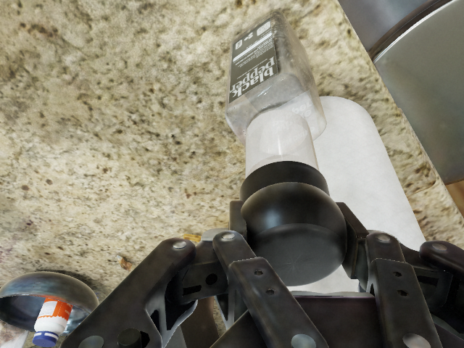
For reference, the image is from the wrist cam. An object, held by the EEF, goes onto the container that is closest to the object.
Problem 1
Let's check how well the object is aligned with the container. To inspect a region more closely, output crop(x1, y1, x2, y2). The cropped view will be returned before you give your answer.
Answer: crop(160, 110, 370, 320)
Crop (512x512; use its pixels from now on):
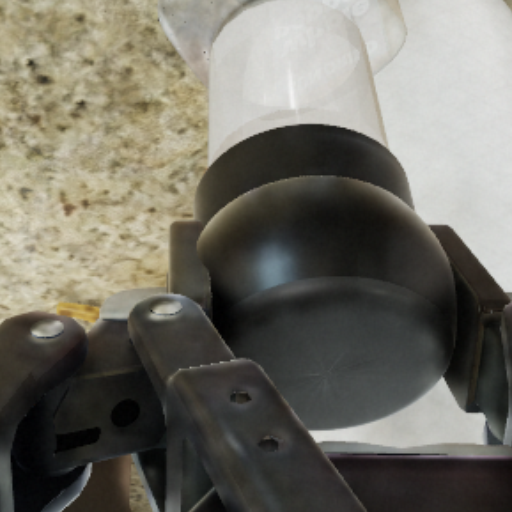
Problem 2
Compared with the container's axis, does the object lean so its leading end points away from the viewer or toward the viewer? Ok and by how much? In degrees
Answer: away, 3.9°
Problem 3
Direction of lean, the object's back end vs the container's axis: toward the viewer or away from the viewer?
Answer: toward
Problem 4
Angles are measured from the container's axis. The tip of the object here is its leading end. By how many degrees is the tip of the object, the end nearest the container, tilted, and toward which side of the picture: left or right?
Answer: 1.9° to the left
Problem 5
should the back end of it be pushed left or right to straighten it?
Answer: left
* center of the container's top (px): (298, 175)
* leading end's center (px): (300, 206)
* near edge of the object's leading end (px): (291, 123)
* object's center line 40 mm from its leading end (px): (323, 358)
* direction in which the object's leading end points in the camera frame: [0.01, -0.65, 0.76]
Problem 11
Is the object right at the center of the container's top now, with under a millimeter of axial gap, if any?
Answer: no
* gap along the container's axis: 10 mm
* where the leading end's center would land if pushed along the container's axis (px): (296, 174)
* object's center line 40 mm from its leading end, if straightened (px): (317, 367)
